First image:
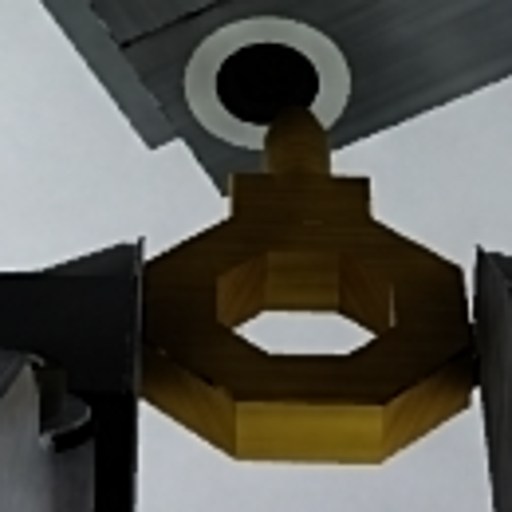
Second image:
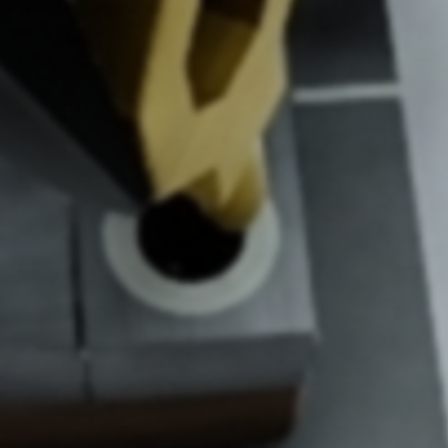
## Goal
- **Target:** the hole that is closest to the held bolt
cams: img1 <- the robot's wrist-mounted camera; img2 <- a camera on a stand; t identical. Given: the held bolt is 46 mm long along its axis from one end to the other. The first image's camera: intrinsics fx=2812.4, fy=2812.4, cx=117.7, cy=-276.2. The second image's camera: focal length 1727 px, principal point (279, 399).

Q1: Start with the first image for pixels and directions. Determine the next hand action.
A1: Tilt the held bolt's back end 7° farther from the camera, pivoting on its leading end. Shift the held bolt 2.4 mm left and 3.1 mm closer to the camera. Then guide it straight in.
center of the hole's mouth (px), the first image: (267, 84)
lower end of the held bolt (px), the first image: (295, 121)
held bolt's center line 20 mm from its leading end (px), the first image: (300, 244)
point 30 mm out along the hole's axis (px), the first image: (274, 311)
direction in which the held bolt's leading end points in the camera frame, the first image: [0.04, -0.39, 0.92]
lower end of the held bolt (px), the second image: (235, 213)
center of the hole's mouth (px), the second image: (191, 232)
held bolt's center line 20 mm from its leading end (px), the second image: (212, 89)
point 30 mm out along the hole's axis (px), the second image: (195, 55)
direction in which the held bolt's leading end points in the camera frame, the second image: [0.06, 0.36, 0.93]
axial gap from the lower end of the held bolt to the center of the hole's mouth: 1.6 mm
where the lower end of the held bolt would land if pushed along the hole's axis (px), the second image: (235, 220)
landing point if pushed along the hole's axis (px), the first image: (295, 110)
